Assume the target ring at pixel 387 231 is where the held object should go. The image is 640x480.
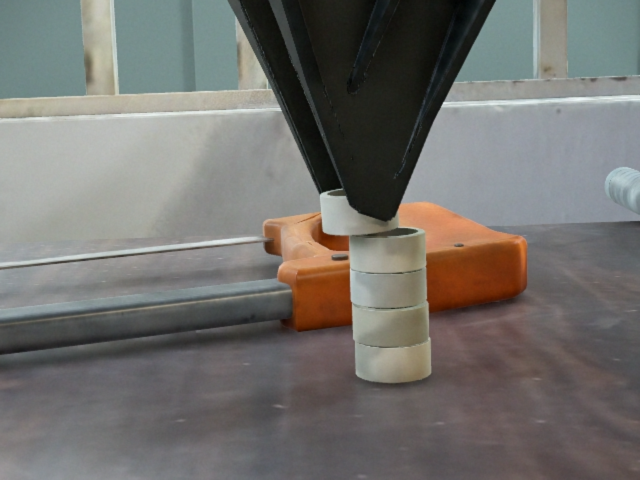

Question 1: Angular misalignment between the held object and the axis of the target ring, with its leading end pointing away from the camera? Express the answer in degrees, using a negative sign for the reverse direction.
1
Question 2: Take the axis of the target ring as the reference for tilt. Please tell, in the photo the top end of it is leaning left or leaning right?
left
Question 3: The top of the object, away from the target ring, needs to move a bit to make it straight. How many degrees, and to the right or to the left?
3° to the right
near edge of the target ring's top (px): (387, 237)
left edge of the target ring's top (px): (348, 232)
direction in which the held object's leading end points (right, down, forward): [0.08, 0.98, 0.16]
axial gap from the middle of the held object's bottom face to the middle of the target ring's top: 1.3 mm
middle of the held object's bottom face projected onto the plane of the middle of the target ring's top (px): (361, 233)
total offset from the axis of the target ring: 7.6 mm
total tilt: 3°
